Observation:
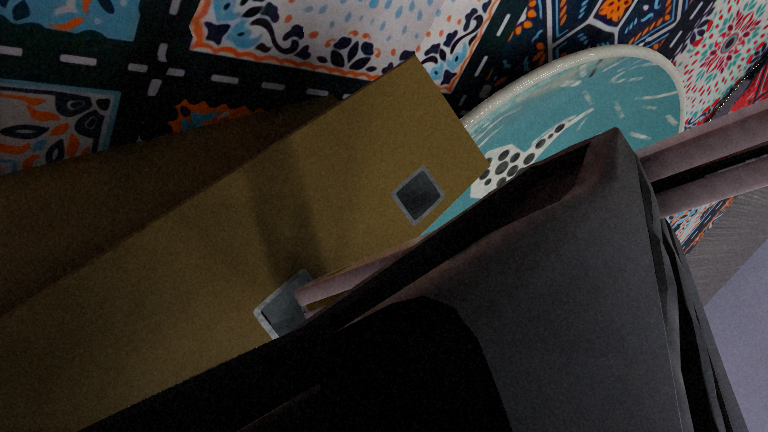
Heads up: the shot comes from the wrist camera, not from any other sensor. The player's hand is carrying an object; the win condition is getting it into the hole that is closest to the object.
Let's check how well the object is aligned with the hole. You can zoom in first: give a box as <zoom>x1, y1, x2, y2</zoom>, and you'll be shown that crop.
<zoom>260, 240, 400, 380</zoom>
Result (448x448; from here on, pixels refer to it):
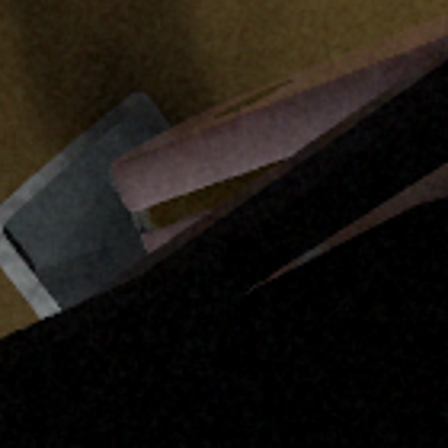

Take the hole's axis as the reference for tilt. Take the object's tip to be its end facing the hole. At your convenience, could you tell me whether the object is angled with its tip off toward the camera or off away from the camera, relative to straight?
Toward

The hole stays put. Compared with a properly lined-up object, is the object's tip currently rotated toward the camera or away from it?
The tip is rotated 8° toward the camera.

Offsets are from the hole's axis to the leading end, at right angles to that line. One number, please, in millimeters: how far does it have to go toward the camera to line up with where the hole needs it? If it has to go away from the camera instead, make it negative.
+3.6 mm

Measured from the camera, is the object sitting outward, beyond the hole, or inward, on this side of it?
Outward

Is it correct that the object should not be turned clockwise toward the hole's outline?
Yes

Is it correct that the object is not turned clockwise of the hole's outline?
No
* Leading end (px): (169, 197)
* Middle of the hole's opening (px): (108, 218)
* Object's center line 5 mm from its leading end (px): (217, 179)
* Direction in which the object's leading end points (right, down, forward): [-0.68, 0.31, 0.67]
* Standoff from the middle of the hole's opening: 1.8 mm
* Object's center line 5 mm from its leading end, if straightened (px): (208, 182)
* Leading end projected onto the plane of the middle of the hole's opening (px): (155, 202)
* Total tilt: 8°
